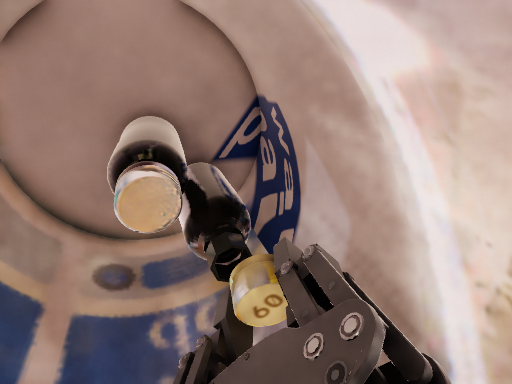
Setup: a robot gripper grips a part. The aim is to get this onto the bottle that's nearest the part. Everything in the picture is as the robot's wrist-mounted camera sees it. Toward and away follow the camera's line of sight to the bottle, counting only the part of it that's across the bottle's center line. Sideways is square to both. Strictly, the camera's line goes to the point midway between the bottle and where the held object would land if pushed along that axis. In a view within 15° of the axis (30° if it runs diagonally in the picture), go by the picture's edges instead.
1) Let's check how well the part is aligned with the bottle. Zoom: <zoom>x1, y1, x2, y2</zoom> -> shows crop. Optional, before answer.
<zoom>170, 180, 310, 320</zoom>
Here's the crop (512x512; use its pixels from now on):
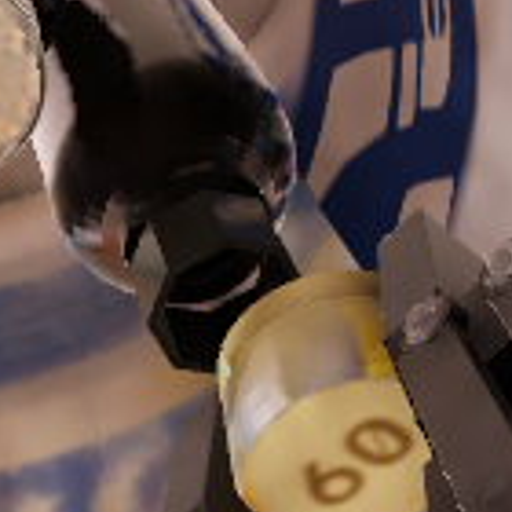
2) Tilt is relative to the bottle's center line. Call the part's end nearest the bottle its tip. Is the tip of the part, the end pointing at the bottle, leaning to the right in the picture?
Yes
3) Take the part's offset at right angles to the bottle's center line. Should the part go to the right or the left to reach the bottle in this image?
The left
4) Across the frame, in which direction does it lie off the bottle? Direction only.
right
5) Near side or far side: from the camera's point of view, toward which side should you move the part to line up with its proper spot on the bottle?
Far side
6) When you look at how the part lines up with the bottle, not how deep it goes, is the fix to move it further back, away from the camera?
Yes
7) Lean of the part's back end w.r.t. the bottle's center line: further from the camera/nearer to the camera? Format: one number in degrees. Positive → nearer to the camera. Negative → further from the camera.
-2
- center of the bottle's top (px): (229, 309)
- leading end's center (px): (333, 353)
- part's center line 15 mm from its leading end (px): (354, 450)
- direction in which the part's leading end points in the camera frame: [-0.14, -0.49, 0.86]
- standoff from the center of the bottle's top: 21.2 mm
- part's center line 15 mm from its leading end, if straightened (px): (378, 435)
